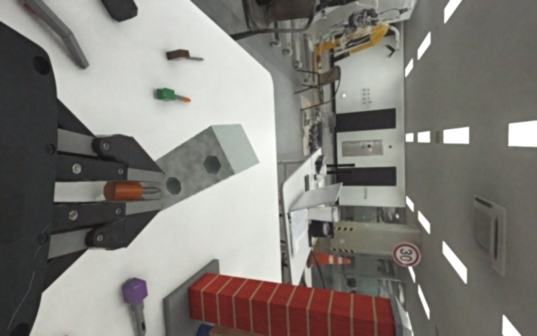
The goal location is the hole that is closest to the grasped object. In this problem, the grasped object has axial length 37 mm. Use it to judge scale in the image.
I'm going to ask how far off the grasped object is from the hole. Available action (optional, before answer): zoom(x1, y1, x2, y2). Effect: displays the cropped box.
zoom(70, 150, 200, 280)
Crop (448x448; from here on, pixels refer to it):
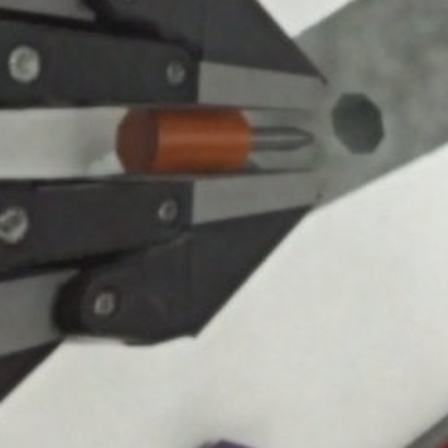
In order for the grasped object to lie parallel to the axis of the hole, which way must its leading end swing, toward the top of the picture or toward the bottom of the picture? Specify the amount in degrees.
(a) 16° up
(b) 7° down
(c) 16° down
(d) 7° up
a
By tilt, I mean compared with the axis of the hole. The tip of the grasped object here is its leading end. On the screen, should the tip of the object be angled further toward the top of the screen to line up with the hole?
Yes
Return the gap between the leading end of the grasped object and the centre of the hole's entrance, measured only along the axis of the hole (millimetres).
3.8 mm
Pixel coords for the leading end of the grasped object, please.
(312, 138)
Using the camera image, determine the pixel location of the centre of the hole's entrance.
(357, 123)
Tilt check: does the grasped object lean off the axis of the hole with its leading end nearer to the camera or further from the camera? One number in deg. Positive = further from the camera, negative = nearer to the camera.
-1
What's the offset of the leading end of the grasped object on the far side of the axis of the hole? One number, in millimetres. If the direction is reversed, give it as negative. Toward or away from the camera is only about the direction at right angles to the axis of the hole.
9.4
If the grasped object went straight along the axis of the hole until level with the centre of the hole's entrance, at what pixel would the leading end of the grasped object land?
(325, 133)
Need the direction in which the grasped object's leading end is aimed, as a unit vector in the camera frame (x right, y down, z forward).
[0.43, 0.07, 0.90]
